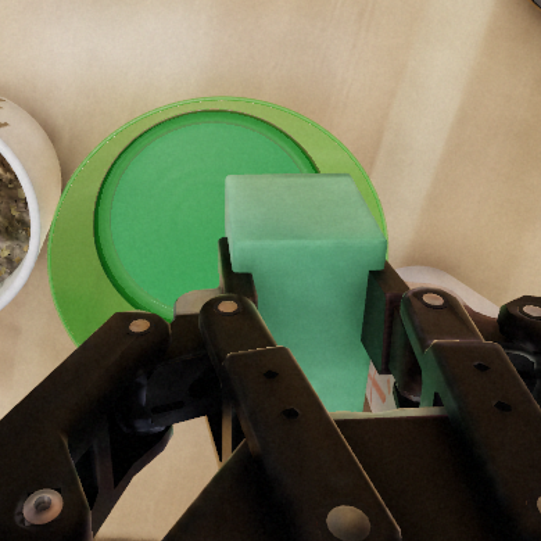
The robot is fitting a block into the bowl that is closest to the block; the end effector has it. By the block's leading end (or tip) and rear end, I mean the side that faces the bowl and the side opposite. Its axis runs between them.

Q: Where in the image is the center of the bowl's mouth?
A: (219, 267)
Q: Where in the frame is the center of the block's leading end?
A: (281, 277)
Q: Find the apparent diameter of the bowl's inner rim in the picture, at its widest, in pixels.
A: 335
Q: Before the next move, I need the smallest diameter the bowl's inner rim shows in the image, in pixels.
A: 308
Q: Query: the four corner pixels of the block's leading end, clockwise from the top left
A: (224, 173), (350, 171), (329, 364), (223, 366)
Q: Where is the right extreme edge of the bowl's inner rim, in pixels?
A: (383, 222)
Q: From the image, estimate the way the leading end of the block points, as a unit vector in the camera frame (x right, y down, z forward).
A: [-0.01, -0.43, 0.90]
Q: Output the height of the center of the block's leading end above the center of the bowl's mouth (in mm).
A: 16.0
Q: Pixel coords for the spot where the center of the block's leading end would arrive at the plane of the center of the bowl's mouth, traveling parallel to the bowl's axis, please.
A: (273, 257)
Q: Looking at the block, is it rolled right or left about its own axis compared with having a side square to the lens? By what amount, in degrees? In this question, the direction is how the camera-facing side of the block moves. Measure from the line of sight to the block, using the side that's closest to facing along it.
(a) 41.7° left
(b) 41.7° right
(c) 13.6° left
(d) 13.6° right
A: d
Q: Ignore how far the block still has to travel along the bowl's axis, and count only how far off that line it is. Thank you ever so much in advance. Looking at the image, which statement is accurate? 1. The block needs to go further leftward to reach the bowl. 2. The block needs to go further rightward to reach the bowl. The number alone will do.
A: 1
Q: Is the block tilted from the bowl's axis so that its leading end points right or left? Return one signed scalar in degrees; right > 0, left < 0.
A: +4.2
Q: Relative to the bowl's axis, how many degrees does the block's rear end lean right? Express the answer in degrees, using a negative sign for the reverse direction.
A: -4.2
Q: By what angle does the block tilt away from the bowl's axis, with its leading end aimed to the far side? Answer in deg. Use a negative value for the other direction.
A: -9.0
